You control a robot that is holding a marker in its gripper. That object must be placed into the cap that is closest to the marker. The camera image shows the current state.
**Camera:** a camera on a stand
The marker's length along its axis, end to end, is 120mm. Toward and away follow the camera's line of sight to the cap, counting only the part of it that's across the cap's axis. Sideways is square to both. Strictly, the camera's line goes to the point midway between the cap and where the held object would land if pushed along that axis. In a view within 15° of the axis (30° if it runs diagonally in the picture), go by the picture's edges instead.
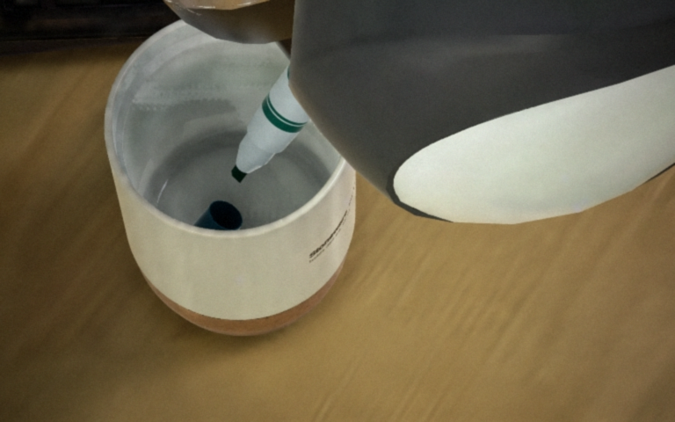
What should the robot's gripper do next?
Shift the marker 4.5 mm right and 5.3 mm away from the camera. Then guide it straight in.
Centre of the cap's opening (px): (225, 215)
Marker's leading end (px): (236, 179)
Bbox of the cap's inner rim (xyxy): [209, 201, 241, 229]
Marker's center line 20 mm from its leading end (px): (262, 145)
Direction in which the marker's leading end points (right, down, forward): [-0.49, 0.61, 0.63]
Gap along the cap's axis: 21.6 mm
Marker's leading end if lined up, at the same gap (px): (252, 179)
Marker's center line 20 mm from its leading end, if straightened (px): (261, 145)
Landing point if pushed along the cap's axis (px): (210, 215)
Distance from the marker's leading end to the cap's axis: 6.9 mm
